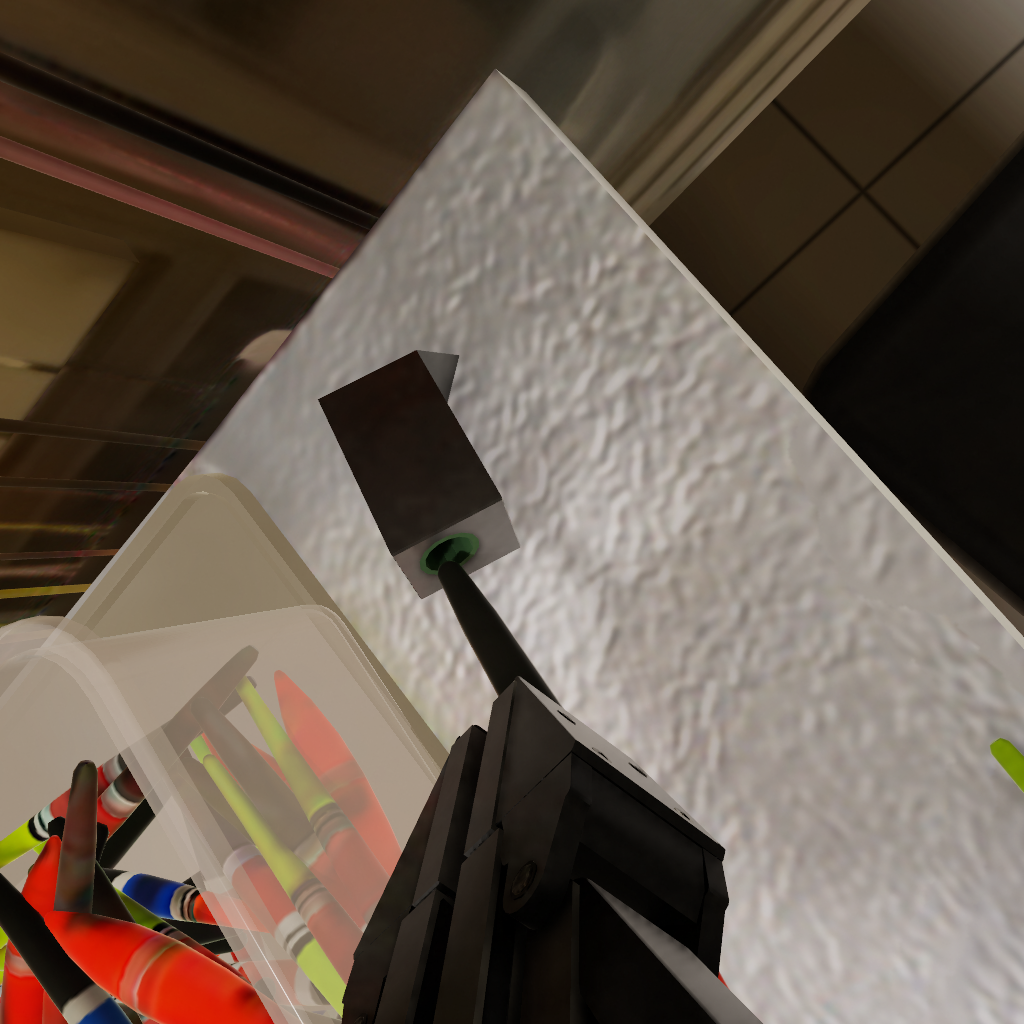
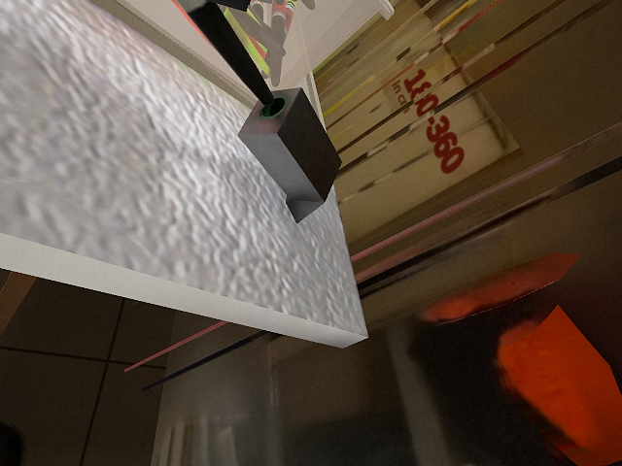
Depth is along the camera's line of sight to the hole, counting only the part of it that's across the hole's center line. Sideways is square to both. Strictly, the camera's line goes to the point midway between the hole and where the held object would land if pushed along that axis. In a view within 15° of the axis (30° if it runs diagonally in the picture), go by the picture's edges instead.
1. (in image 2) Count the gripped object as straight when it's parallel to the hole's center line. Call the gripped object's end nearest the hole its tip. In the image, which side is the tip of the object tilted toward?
Right

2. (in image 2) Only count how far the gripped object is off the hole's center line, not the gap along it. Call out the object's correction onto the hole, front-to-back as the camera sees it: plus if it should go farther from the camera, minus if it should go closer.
-2.9 mm

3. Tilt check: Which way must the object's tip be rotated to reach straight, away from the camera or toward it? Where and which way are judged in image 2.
The tip must be rotated 3° toward the camera.

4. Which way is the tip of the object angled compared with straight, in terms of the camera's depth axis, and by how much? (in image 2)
Away from the camera, 3°
